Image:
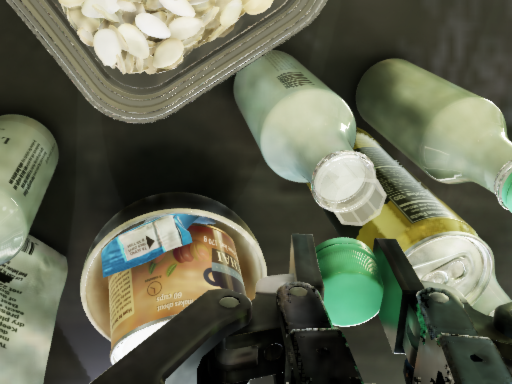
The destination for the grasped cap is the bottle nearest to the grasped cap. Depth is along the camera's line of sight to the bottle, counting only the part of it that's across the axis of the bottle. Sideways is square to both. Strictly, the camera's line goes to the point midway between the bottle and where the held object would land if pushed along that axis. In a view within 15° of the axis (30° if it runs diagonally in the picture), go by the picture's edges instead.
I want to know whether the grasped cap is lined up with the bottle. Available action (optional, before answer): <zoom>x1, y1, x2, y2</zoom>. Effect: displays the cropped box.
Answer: <zoom>210, 134, 460, 384</zoom>
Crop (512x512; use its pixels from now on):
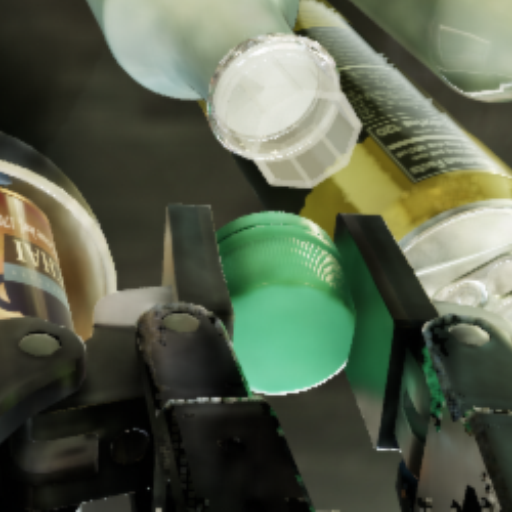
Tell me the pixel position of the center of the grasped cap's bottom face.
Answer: [266, 269]
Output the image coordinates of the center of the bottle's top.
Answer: [306, 140]
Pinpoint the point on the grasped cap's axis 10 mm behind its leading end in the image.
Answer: [274, 307]
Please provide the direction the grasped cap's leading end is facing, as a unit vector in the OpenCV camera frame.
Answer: [0.02, -0.50, 0.86]
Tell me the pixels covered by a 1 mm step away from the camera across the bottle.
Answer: 4.5
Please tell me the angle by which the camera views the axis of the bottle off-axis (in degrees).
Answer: 37°
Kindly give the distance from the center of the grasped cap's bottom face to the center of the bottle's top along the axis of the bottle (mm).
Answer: 11.8 mm
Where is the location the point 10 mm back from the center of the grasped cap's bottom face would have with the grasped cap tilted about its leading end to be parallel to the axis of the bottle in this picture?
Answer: [287, 304]
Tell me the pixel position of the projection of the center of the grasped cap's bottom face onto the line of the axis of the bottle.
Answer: [332, 173]
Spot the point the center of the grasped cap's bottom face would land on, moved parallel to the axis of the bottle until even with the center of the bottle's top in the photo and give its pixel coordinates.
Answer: [245, 231]
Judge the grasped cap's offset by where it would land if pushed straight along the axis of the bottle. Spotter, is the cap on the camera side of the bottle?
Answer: No
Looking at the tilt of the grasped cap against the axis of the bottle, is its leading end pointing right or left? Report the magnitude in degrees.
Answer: Right, 11°
